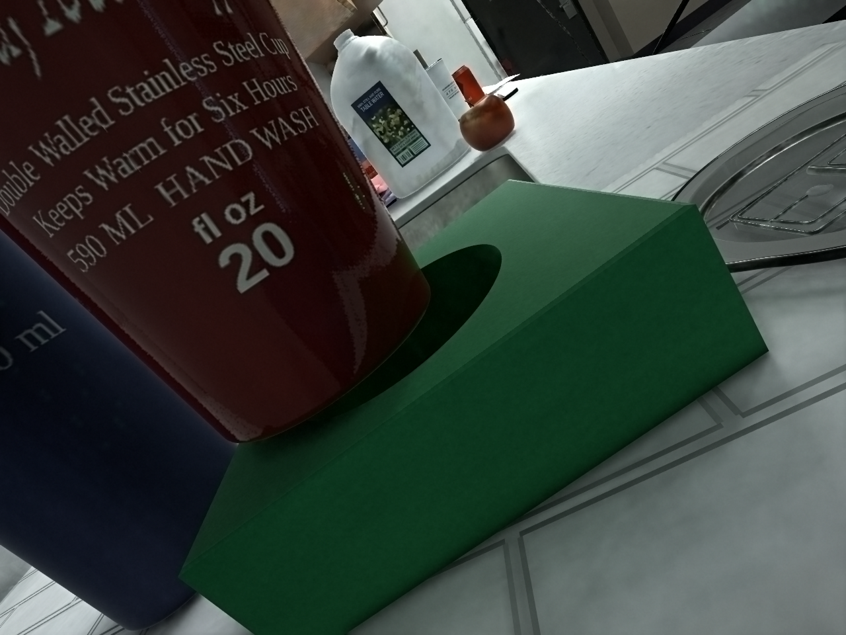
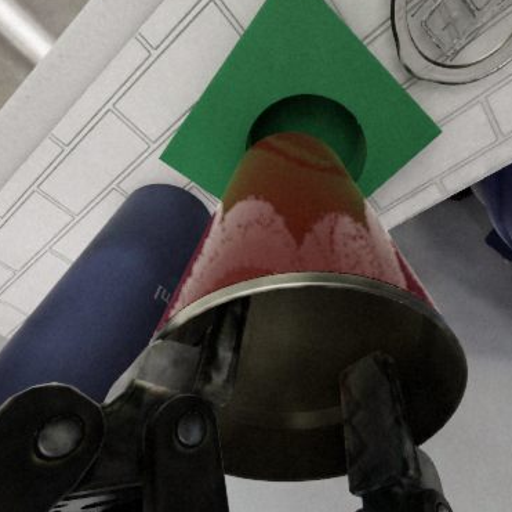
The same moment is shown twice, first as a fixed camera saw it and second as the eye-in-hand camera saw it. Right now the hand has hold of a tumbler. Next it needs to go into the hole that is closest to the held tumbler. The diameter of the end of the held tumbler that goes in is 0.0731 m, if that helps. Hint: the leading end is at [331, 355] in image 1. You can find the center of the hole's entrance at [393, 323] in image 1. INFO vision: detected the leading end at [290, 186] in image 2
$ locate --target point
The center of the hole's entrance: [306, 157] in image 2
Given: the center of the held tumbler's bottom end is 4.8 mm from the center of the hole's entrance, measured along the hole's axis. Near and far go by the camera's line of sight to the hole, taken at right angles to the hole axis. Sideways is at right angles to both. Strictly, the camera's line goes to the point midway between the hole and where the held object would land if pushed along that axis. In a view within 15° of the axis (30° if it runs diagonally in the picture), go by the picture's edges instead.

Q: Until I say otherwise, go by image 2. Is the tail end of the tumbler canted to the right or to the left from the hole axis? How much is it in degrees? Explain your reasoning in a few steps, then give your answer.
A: Leading end at [290, 186]
50 mm back along its center line: [293, 227]
If it were straight, that would be at [288, 233]
The difference has a component of 4.4 px to the right
At about 1.98 px/mm, that's 4.4 / 1.98 = 2.2 mm
Its tail end leans asin(2.2 / 50) = 3° that way, so its leading end points to the left
Final answer: 3 degrees right
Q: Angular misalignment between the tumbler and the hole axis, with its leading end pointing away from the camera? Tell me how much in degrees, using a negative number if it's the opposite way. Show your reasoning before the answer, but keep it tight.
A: Leading end at [290, 186]
50 mm back along its center line: [293, 227]
If it were straight, that would be at [288, 233]
The difference has a component of 5.5 px nearer to the camera
At about 1.6 px/mm, that's 5.5 / 1.6 = 3.4 mm
Its tail end leans asin(3.4 / 50) = 4° that way, so its leading end points further from the camera
Final answer: +4
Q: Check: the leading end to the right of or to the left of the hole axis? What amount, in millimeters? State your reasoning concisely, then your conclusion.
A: Leading end at [290, 186], hole at [306, 157]
Gap along the axis ≈ 4.8 mm
Pushed straight in, it lands at [290, 182]
Its miss has a component of 15.4 px to the left
Scale that way ≈ 1.59 px/mm
Offset = 15.4 / 1.59 = 9.7 mm
Final answer: 9.7 mm left
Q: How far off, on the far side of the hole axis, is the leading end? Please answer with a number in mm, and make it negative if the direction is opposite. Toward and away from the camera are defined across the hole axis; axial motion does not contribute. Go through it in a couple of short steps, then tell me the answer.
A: Image 2: leading end at [290, 186], hole at [306, 157]
Image 1: leading end at [331, 355], hole at [393, 323]
Let g be the gap along the axis, d the offset away from image 2's camera, and s the offset to the right in image 2
s ≈ -9.7 mm
In image 2 it looks 17.2 mm out along the axis: 0.4 g + 0.91 d + 0.05 s = 17.2
In image 1 it looks 4.4 mm out along the axis: 0.96 g - 0.15 d - 0.25 s = 4.4
Solving: g = 4.8 mm, d = 17.3 mm
Final answer: +17.3
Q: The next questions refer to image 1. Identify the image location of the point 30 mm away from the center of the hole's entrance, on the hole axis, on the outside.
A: [327, 243]
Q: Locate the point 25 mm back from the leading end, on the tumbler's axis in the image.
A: [277, 285]
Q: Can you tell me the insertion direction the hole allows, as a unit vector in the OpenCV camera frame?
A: [0.59, 0.74, 0.32]
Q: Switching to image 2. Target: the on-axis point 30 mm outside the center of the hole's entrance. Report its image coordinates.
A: [307, 180]
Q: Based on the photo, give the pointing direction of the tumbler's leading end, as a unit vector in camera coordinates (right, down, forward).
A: [-0.05, -0.52, 0.85]
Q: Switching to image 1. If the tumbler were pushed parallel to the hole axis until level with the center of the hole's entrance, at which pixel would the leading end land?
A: [341, 367]
